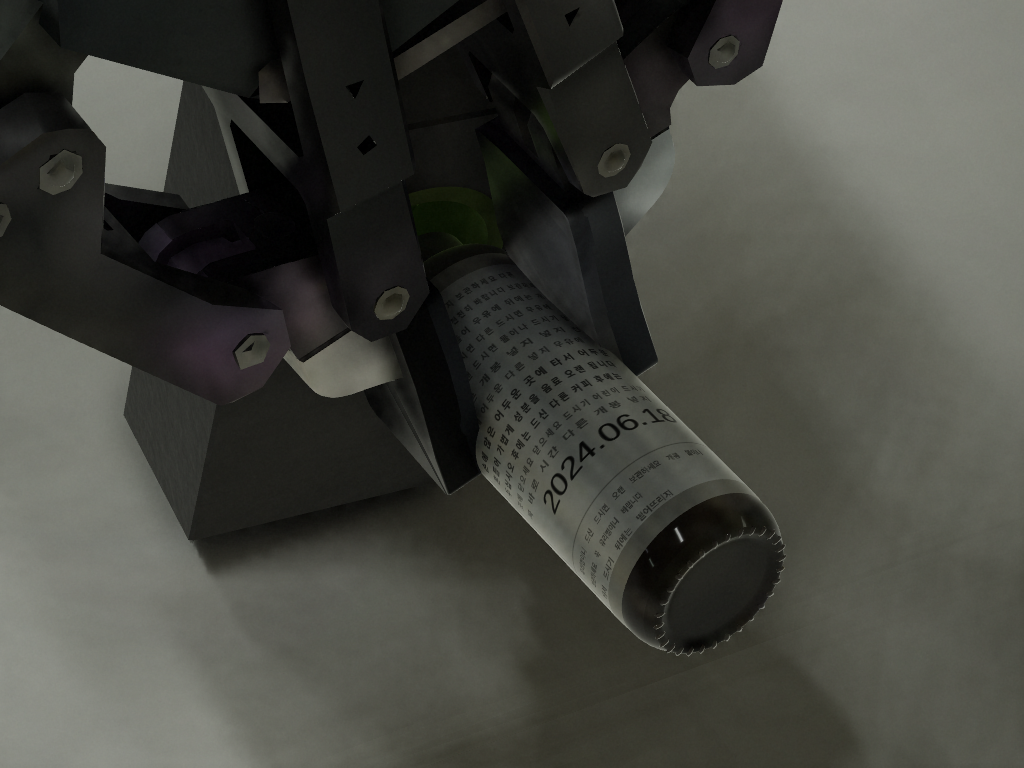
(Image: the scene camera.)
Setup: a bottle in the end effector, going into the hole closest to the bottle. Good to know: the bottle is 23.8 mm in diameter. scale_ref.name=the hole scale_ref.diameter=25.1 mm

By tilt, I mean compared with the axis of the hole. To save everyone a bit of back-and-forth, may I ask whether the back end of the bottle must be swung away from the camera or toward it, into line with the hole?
Away

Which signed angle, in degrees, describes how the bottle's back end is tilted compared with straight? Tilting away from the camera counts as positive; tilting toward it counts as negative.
-4°

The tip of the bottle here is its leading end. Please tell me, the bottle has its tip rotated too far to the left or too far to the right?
Too far to the left.

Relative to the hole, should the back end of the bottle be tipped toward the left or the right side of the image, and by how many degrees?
Toward the left side, 10 degrees

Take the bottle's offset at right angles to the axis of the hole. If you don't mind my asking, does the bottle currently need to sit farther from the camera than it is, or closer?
farther

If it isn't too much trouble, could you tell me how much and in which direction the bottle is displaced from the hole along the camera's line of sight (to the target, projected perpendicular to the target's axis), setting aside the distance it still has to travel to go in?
1.5 mm toward the camera

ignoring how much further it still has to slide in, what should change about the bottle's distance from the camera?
make it farther
